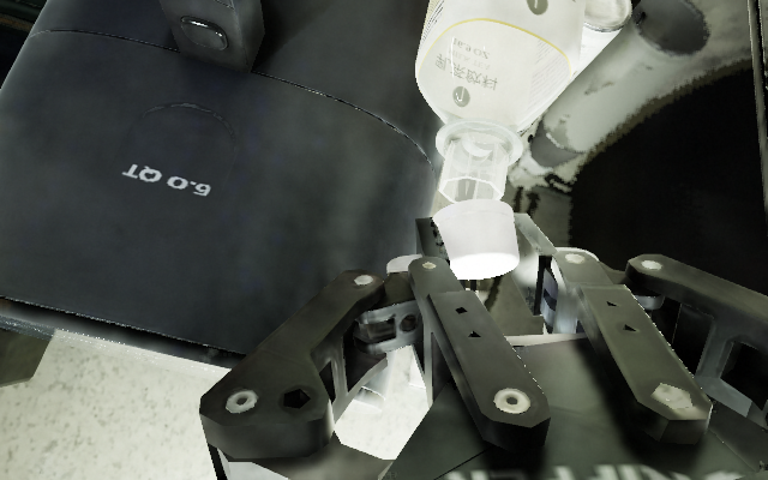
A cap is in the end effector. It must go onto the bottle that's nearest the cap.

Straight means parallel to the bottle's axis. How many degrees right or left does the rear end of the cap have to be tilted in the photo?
15° left.
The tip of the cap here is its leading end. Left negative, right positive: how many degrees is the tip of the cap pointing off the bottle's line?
-15°
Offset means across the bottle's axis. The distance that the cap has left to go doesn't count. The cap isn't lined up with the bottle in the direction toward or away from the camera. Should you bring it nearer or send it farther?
Nearer
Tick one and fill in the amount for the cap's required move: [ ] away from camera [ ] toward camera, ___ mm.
Toward camera, 2.1 mm
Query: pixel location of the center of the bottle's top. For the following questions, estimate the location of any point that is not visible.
(470, 192)
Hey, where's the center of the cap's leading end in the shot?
(471, 217)
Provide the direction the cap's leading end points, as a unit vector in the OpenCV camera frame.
[-0.04, -0.92, 0.39]
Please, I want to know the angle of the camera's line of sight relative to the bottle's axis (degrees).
62 deg
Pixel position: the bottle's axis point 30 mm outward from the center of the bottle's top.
(457, 268)
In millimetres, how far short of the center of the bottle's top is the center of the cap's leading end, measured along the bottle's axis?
8.7 mm
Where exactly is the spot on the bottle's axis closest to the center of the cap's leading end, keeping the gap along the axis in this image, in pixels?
(466, 214)
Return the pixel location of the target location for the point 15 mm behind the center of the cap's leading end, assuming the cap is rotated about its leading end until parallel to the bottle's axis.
(465, 255)
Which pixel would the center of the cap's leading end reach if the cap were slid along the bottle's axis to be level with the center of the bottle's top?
(475, 196)
